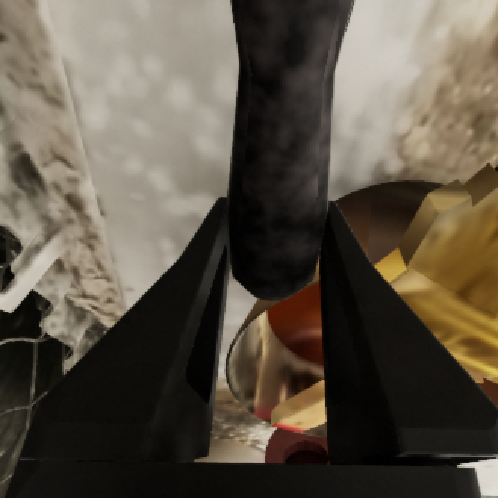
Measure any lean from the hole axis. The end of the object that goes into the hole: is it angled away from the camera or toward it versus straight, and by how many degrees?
Away from the camera, 4°

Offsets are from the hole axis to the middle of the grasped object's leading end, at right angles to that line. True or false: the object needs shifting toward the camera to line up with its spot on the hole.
True

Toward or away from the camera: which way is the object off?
Away from the camera

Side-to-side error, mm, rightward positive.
-12 mm

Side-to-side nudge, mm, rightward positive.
12 mm

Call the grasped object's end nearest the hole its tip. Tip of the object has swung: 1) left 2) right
1

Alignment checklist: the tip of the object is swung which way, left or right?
left

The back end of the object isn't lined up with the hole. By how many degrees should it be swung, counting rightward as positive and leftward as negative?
-7°
